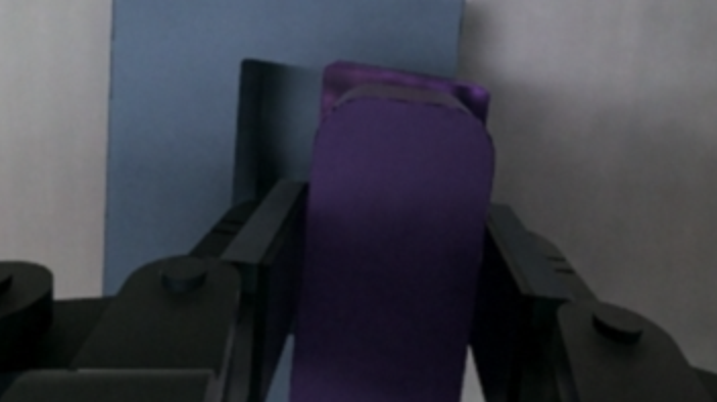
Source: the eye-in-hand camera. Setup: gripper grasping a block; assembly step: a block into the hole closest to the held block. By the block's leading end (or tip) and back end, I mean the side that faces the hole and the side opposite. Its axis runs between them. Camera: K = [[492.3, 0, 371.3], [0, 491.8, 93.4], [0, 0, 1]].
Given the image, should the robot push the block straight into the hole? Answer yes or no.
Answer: No. Move the block 19.8 mm left and 6.0 mm farther from the camera. Then push it straight in.
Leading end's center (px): (388, 209)
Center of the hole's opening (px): (299, 206)
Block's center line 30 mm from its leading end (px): (387, 273)
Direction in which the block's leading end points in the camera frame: [0.04, -0.12, 0.99]
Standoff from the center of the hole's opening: 1.4 mm
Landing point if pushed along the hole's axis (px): (388, 207)
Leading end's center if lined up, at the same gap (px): (298, 208)
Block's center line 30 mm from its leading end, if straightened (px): (385, 274)
